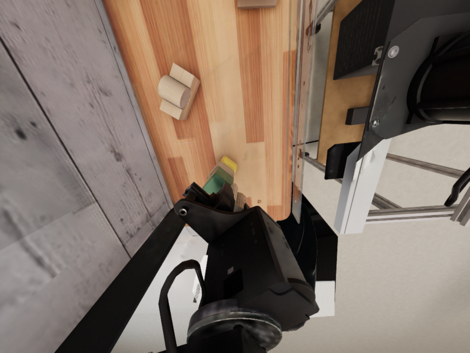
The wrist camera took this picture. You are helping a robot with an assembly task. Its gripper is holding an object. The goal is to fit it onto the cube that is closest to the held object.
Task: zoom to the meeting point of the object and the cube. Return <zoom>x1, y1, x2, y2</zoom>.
<zoom>170, 130, 270, 230</zoom>
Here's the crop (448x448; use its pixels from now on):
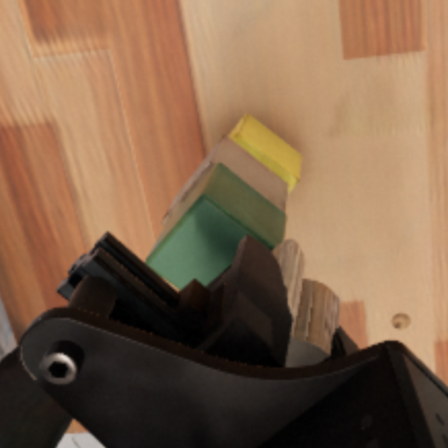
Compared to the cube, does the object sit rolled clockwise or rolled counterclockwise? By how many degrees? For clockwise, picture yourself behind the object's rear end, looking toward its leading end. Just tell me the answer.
16° clockwise
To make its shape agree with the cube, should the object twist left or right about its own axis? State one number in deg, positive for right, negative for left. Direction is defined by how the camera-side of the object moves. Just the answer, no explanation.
-16
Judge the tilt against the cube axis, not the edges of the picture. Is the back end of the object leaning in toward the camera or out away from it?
away
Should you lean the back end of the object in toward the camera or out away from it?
toward
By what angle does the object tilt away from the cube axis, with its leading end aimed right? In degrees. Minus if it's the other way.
+3
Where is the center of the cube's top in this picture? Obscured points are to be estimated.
(212, 260)
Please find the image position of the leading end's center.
(280, 286)
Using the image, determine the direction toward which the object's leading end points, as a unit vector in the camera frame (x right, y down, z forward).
[0.11, -0.49, 0.87]
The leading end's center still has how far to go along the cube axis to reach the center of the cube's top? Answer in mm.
7 mm
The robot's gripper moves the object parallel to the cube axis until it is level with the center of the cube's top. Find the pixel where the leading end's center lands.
(282, 275)
